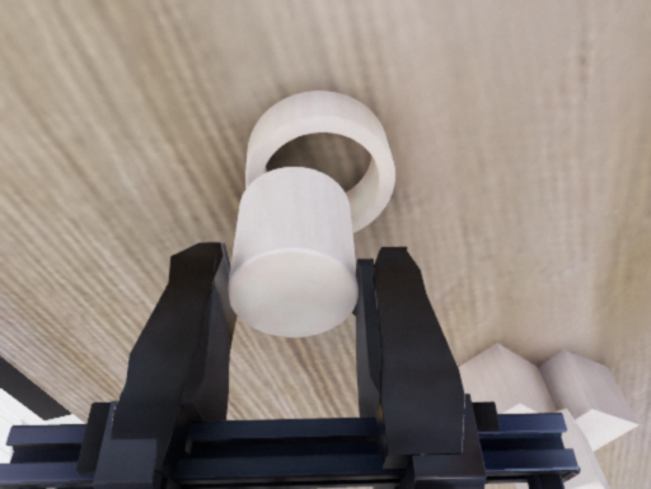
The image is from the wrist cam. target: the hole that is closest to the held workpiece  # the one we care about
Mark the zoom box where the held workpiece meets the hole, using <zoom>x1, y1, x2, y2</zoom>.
<zoom>130, 50, 470, 390</zoom>
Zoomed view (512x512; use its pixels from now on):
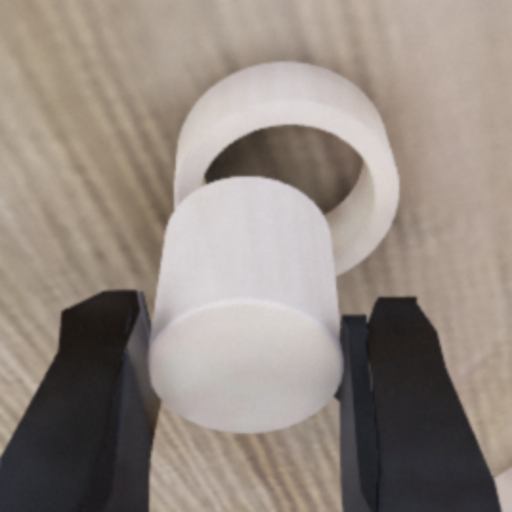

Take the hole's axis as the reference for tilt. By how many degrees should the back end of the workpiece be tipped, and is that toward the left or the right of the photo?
2.1°, toward the right.

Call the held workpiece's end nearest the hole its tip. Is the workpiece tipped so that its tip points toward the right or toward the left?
Its tip points toward the right.

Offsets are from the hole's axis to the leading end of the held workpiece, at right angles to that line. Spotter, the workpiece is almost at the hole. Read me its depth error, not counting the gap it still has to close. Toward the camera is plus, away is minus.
-2 mm

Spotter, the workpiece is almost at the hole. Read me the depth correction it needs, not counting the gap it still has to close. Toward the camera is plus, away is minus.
+2 mm

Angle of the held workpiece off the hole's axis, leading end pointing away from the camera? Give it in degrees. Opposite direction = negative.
-0.1

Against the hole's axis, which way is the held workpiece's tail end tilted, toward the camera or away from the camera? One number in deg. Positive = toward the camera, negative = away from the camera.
-0.1

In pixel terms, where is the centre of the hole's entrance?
[287, 204]

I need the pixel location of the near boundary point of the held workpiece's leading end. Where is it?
[242, 175]

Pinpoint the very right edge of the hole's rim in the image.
[375, 198]

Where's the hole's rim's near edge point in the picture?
[283, 125]

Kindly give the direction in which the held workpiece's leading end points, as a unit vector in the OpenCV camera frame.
[-0.03, -0.67, 0.74]

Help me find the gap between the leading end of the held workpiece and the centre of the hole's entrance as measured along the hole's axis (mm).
9 mm

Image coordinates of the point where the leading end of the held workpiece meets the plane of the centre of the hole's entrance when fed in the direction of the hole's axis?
[247, 215]
